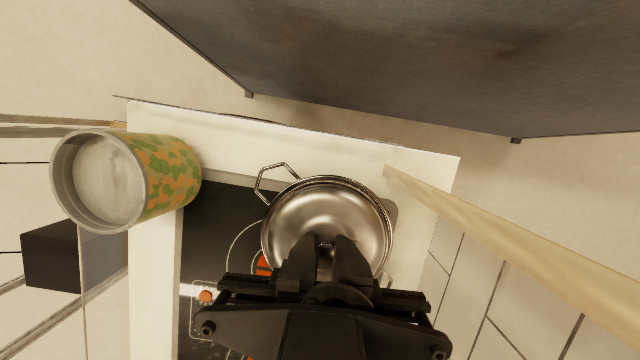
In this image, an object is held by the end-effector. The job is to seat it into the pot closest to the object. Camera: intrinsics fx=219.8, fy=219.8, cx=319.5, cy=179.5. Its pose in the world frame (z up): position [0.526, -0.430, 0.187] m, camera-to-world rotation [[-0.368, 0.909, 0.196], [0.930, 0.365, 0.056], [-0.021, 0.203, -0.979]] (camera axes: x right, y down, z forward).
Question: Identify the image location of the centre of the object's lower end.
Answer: (325, 241)
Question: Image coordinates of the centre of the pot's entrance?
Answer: (326, 240)
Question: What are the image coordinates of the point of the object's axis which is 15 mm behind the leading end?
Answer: (325, 251)
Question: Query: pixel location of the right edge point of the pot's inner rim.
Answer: (389, 240)
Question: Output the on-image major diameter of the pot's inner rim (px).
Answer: 124 px
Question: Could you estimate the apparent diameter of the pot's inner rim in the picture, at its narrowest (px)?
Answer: 114 px
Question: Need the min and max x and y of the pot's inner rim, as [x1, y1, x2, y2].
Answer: [264, 180, 388, 294]
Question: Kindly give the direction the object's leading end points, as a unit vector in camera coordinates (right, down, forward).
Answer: [0.03, -0.14, 0.99]
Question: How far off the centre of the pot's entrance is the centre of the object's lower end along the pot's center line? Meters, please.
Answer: 0.005 m
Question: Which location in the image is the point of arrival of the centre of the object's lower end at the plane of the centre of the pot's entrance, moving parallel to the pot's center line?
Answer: (325, 238)
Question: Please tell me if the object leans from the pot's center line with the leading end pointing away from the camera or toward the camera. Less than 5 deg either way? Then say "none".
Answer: none
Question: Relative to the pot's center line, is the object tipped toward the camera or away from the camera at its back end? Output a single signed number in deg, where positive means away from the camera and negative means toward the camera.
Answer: -4
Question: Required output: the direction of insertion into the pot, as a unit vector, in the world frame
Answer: [0.00, 0.00, -1.00]
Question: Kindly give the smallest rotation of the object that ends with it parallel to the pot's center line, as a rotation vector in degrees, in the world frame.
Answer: [-2, 3, 0]
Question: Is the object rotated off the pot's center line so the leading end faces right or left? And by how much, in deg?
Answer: Right, 1 deg
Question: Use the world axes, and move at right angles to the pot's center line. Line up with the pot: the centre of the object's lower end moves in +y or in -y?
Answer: +y
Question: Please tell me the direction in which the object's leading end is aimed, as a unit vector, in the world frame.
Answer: [0.06, 0.03, -1.00]
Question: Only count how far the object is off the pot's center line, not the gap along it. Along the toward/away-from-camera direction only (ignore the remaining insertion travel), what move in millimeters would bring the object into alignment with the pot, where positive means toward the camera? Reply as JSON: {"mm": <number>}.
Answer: {"mm": -2}
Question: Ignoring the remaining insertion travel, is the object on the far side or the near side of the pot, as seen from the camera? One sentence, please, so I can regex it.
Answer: It is on the near side.
